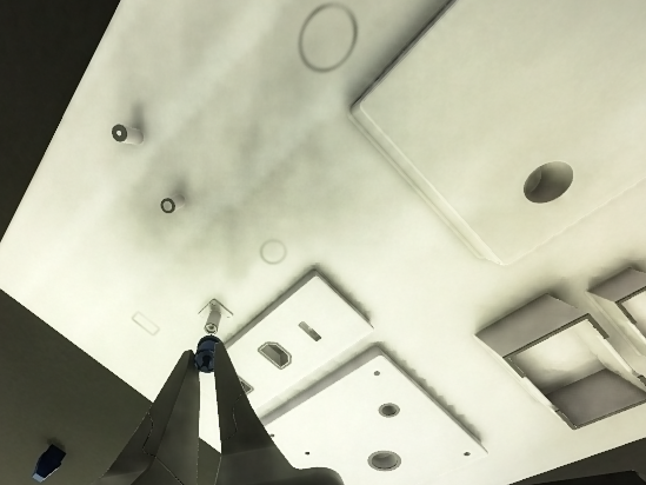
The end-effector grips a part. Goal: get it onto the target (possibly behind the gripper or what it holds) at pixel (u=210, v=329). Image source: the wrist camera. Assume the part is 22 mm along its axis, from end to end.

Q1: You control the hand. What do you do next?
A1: Swing the part's rear end 11.8° away from the camera, pivoting on its leading end. Shift the part 3 mm left and 2 mm away from the camera. Then guide it straight on.
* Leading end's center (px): (210, 346)
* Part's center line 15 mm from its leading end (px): (206, 361)
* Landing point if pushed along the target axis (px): (216, 328)
